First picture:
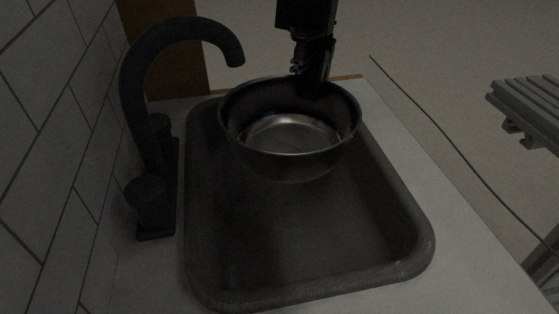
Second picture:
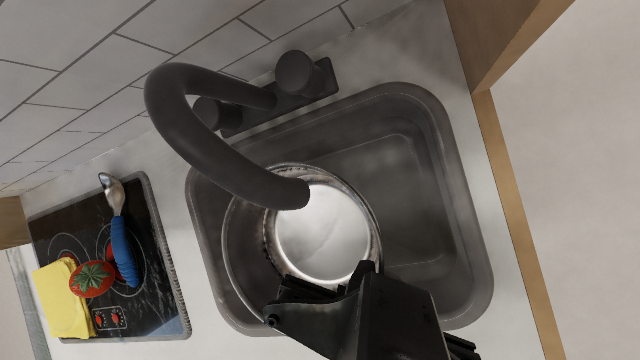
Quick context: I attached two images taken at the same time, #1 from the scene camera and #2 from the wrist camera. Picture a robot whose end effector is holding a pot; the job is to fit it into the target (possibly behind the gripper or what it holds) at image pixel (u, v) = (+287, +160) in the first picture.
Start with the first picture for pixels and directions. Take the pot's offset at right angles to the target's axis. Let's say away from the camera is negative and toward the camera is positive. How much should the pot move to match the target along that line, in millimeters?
+12.5 mm
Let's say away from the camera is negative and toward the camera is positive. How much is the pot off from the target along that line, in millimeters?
-12.5 mm
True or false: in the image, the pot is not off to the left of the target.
True
